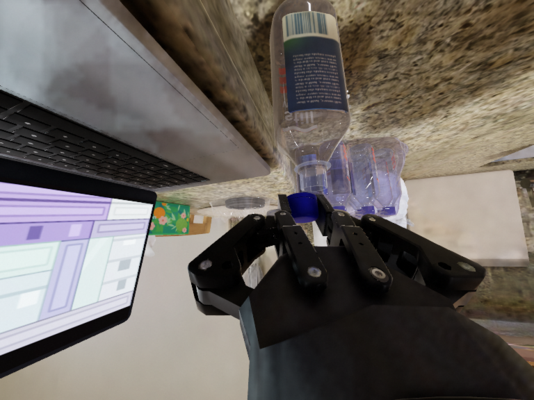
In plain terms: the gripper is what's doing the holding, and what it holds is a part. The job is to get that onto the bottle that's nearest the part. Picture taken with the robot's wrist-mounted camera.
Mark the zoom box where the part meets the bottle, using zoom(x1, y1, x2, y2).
zoom(250, 150, 350, 250)
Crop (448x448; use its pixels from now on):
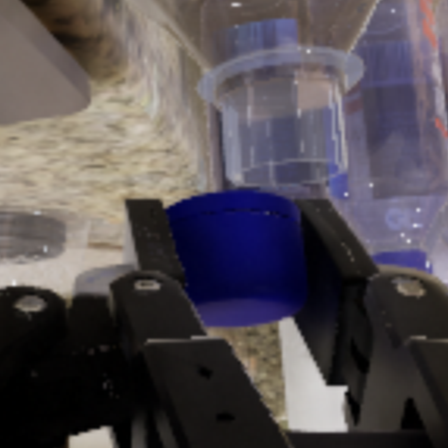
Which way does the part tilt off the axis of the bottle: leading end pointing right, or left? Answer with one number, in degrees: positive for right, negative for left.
0
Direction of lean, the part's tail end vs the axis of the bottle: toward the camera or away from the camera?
toward
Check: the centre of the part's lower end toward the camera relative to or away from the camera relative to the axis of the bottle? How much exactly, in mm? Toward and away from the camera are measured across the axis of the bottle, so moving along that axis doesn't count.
Unclear from this view: somewhere between 1 mm away and 13 mm away. A closer look or another angle would help.
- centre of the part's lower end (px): x=226, y=217
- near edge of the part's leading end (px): x=221, y=190
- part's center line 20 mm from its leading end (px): x=233, y=311
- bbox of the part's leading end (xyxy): [155, 189, 299, 241]
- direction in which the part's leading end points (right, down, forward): [0.00, -0.93, 0.36]
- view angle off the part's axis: 69°
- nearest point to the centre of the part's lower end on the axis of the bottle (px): x=290, y=207
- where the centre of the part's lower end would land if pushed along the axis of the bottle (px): x=224, y=186
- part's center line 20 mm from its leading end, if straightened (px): x=234, y=314
